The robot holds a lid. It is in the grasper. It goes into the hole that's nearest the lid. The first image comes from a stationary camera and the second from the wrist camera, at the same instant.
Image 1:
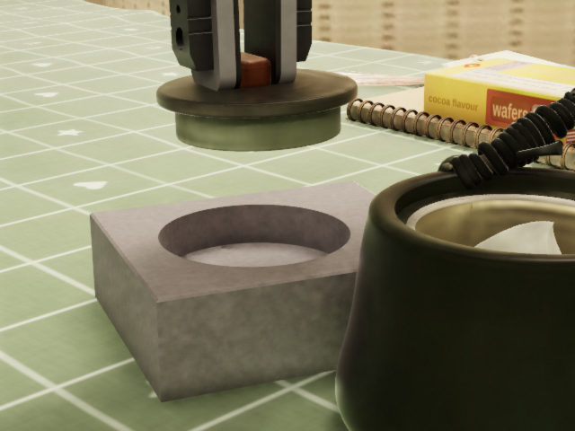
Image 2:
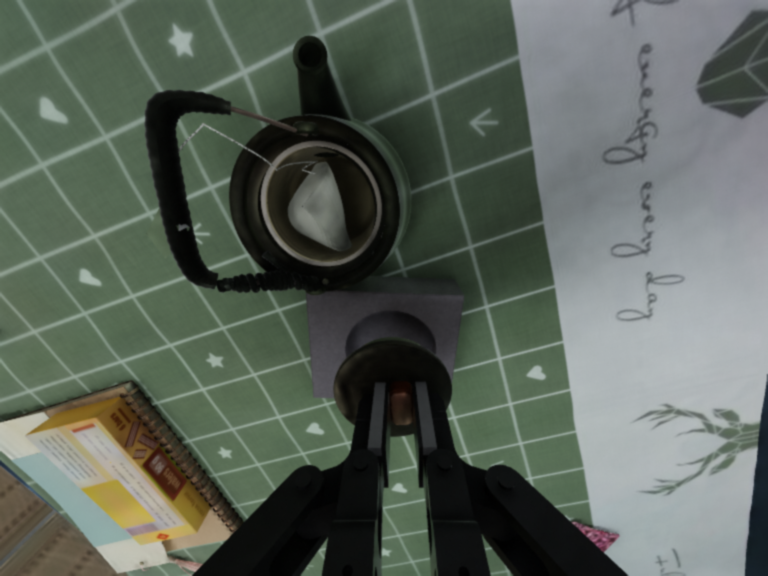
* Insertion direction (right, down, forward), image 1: [0.01, 0.95, 0.31]
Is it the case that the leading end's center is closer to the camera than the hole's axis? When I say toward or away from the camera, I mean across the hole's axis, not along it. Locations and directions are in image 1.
Yes
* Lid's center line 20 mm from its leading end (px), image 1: (256, 65)
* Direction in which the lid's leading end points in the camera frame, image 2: [0.02, -0.38, 0.92]
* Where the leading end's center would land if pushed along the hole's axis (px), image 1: (260, 241)
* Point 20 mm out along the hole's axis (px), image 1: (253, 171)
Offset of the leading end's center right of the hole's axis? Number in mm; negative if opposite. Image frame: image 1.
1.8
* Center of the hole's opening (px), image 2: (390, 351)
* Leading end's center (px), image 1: (258, 132)
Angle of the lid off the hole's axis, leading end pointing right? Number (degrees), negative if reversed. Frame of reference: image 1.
1
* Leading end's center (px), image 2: (392, 375)
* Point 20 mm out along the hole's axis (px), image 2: (390, 370)
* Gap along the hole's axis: 34.4 mm
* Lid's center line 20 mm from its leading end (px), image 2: (392, 403)
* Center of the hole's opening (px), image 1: (254, 233)
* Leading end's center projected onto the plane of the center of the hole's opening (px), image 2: (392, 341)
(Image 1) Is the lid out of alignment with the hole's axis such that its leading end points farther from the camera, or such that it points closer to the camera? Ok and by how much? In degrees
Closer, 1°
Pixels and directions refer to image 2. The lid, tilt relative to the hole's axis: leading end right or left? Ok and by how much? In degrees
Left, 1°
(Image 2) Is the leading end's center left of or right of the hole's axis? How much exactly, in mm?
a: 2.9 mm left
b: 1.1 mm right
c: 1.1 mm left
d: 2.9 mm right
b
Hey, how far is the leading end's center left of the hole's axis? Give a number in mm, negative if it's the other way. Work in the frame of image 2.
-1.1
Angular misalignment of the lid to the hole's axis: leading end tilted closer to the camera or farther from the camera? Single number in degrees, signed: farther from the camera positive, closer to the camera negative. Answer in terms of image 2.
-1
